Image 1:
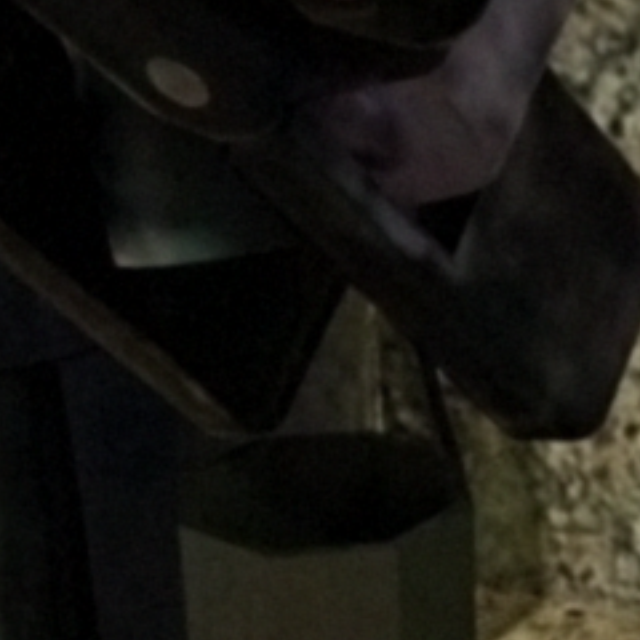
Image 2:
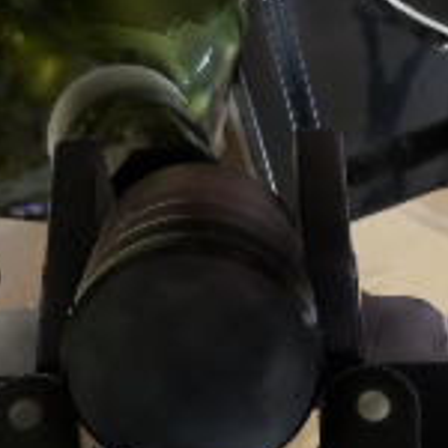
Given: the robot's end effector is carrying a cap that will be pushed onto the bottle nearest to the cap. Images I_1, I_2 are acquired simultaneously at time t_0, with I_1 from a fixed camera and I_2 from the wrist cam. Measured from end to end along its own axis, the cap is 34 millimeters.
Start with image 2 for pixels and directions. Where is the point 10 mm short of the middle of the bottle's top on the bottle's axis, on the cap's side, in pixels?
(181, 232)

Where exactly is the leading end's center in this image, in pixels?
(200, 262)

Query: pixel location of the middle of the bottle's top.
(168, 212)

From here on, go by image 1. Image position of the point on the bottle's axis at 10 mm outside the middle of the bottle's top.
(319, 377)

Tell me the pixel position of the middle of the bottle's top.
(325, 489)

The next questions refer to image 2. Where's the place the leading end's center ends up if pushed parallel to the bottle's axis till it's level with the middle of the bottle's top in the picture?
(168, 212)

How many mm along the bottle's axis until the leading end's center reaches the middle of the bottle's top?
23.0 mm

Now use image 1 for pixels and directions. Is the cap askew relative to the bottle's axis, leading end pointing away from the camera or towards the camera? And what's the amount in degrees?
towards, 12°

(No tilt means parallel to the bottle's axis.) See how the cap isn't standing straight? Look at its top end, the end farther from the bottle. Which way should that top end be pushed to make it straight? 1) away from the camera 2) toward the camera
2

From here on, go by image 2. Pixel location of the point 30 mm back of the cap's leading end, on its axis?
(193, 354)

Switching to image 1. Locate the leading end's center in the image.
(311, 221)

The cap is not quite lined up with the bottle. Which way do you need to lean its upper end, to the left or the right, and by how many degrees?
To the right, 10°

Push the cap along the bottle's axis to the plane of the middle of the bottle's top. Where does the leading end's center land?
(325, 489)
